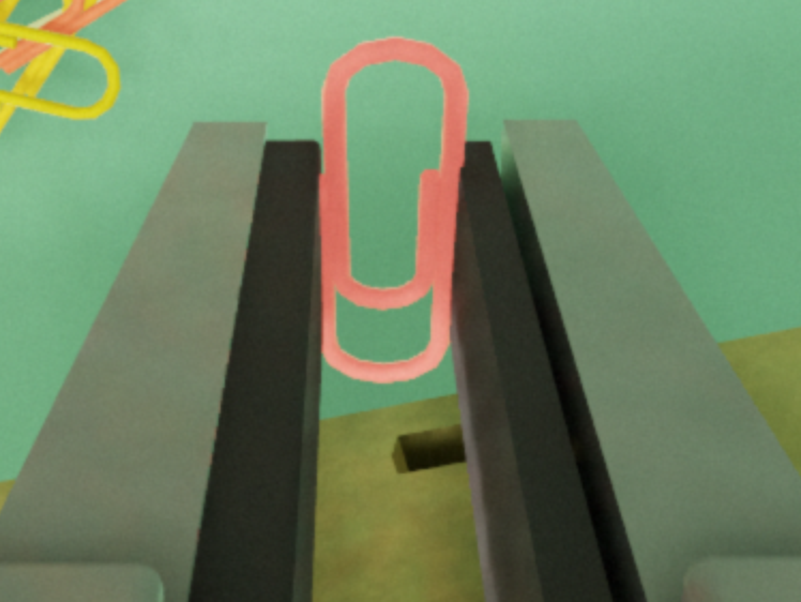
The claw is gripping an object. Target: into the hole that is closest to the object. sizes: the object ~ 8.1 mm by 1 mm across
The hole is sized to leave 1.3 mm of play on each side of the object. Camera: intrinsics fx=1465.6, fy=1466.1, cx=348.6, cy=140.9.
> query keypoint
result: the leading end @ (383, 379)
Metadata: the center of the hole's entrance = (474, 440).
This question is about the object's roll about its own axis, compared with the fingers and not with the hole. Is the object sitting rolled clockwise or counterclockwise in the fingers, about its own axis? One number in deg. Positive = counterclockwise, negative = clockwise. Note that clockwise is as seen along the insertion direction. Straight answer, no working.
-1

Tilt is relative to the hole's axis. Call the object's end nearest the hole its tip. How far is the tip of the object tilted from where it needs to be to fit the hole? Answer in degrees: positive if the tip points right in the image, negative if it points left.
-11°

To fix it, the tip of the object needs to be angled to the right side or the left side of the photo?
It needs to be angled to the right side.

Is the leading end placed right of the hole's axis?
no

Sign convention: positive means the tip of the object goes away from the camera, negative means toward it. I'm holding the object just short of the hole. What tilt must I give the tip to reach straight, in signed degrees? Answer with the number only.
-19

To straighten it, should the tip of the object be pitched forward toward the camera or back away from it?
The tip should be pitched forward toward the camera.

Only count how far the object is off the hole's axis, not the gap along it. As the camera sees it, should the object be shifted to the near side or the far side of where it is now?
the near side

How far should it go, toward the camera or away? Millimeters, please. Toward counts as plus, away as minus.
+1 mm
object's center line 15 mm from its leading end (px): (384, 215)
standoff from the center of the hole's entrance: 6 mm
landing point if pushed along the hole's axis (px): (407, 453)
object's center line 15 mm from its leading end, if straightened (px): (316, 173)
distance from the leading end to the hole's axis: 4 mm
